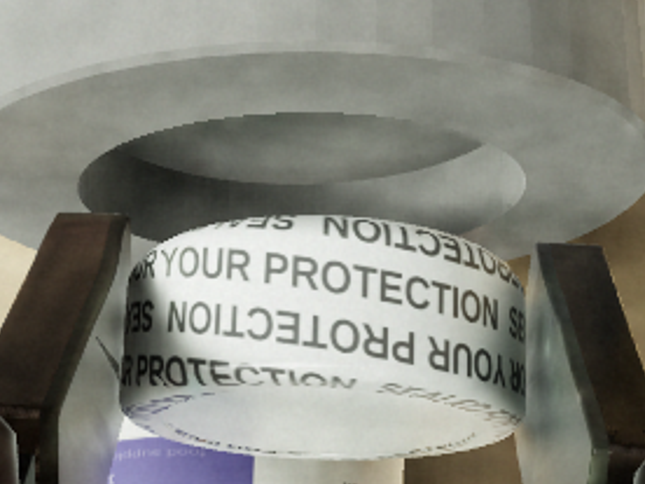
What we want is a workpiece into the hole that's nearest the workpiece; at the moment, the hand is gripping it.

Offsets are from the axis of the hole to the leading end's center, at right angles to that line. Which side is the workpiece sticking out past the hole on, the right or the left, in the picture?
right
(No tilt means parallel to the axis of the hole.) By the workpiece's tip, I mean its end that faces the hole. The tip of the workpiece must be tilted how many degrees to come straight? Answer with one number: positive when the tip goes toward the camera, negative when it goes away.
+3°
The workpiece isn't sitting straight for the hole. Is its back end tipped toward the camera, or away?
Toward
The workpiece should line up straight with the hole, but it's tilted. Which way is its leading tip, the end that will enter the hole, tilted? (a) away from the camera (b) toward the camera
a
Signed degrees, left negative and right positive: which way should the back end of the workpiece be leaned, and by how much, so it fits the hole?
+3°
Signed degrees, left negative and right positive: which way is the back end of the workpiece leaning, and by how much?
-3°
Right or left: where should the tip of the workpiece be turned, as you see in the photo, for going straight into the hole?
left
